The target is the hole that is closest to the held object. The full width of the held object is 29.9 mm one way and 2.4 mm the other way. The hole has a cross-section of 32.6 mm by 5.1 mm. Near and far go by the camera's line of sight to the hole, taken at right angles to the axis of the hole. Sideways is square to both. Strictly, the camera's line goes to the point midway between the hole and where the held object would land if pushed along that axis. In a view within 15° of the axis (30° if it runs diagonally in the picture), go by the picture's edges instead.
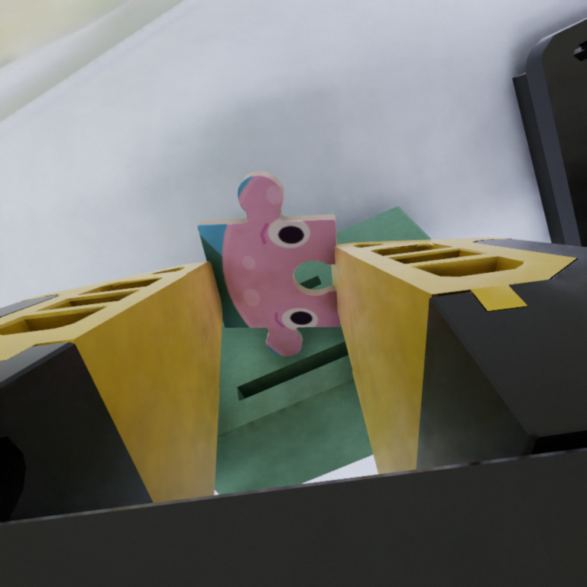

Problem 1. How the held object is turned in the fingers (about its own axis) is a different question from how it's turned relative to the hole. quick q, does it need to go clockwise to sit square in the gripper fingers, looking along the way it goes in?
no

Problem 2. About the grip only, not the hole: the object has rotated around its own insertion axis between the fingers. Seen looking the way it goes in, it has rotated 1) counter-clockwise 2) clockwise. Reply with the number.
2

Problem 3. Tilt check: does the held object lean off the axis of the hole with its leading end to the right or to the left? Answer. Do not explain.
left

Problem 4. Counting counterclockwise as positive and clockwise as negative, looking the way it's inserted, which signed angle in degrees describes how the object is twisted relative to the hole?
-17°

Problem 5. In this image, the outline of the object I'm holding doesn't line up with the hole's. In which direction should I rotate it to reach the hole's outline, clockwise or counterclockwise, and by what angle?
Counterclockwise, 17°.

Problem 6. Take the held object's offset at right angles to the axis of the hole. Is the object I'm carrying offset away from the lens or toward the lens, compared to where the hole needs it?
It's offset away from the lens.
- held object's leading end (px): (286, 353)
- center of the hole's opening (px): (293, 370)
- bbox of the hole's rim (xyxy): [237, 340, 353, 401]
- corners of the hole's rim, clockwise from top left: (237, 387), (347, 340), (353, 352), (238, 401)
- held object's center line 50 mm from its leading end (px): (258, 176)
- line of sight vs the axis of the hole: 45°
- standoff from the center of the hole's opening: 2.5 mm
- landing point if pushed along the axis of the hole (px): (289, 359)
